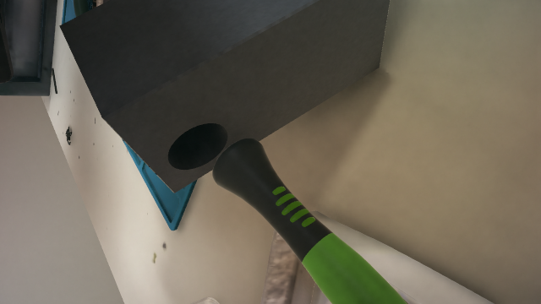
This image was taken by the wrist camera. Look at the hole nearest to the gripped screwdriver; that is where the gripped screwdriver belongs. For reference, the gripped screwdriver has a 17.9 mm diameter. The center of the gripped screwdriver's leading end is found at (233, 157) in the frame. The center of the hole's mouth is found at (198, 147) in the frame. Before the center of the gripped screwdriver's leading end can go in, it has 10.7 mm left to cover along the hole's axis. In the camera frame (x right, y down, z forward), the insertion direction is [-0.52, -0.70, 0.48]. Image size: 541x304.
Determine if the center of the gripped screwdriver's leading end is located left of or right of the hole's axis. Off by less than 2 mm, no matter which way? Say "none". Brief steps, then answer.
Leading end at (233, 157), hole at (198, 147)
Gap along the axis ≈ 10.7 mm
Pushed straight in, it lands at (217, 133)
Its miss has a component of 22.9 px right
Scale that way ≈ 3.16 px/mm
Offset = 22.9 / 3.16 = 7.2 mm
Final answer: Right

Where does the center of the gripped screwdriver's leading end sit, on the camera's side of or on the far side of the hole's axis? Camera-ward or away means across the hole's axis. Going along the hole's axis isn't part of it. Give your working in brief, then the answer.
Leading end at (233, 157), hole at (198, 147)
Gap along the axis ≈ 10.7 mm
Pushed straight in, it lands at (217, 133)
Its miss has a component of 1.9 px towards the camera
Scale that way ≈ 1.84 px/mm
Offset = 1.9 / 1.84 = 1.0 mm
Final answer: Camera's side

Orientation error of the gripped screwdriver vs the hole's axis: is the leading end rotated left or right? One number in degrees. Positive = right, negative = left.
-8

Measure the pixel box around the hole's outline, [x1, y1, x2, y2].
[167, 123, 227, 169]

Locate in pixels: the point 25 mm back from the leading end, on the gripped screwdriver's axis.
(287, 215)

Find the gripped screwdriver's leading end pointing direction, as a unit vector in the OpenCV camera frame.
[-0.64, -0.63, 0.45]

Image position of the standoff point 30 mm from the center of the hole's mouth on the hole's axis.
(245, 222)

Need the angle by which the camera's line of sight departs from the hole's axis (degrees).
54

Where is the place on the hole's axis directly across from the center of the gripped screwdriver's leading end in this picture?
(214, 171)
